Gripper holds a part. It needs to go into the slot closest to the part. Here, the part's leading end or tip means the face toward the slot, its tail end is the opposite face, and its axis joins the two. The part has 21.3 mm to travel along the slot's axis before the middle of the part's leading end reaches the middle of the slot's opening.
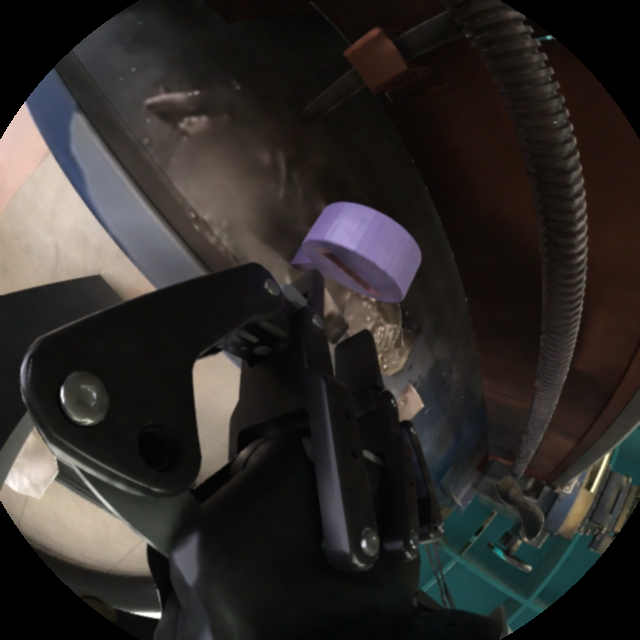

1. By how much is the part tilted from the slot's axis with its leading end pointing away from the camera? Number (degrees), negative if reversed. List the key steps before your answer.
If it were straight, the part would be seen about 81° from end-on
It's seen about 77° from end-on
Its tail end leans 81 - 77 = 4° nearer to the camera, so its leading end points further from the camera
=> 4
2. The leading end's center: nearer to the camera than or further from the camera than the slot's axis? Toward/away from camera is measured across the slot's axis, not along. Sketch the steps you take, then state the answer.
Leading end at x=333, y=305, slot at x=351, y=273
Gap along the axis ≈ 21.3 mm
Pushed straight in, it lands at x=353, y=269
Its miss has a component of 4.9 px nearer to the camera
Scale that way ≈ 0.57 px/mm
Offset = 4.9 / 0.57 = 8.6 mm
=> Nearer
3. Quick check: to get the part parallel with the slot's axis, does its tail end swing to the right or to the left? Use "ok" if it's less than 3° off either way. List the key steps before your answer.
Leading end at x=333, y=305
10 mm back along its center line: x=320, y=320
If it were straight, that would be at x=323, y=322
The difference has a component of 3.9 px to the left
At about 2.04 px/mm, that's 3.9 / 2.04 = 1.9 mm
Its tail end leans asin(1.9 / 10) = 11° that way, so its leading end points to the right
=> Right
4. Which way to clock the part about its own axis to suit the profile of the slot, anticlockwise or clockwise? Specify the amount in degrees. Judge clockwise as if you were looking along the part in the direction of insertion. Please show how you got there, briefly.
Across its leading end, its midline runs from x=327, y=301 to x=340, y=309
Matched to the slot, that would run from x=329, y=303 to x=338, y=307
So it's rolled about 21° clockwise
=> 21° anticlockwise
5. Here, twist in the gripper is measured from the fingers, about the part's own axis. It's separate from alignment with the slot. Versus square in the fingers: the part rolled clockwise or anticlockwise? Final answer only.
Clockwise
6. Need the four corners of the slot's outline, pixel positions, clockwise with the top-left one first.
x=321, y=253, x=331, y=252, x=378, y=293, x=367, y=291
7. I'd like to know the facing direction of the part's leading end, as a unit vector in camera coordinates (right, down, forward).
[0.64, -0.75, 0.14]
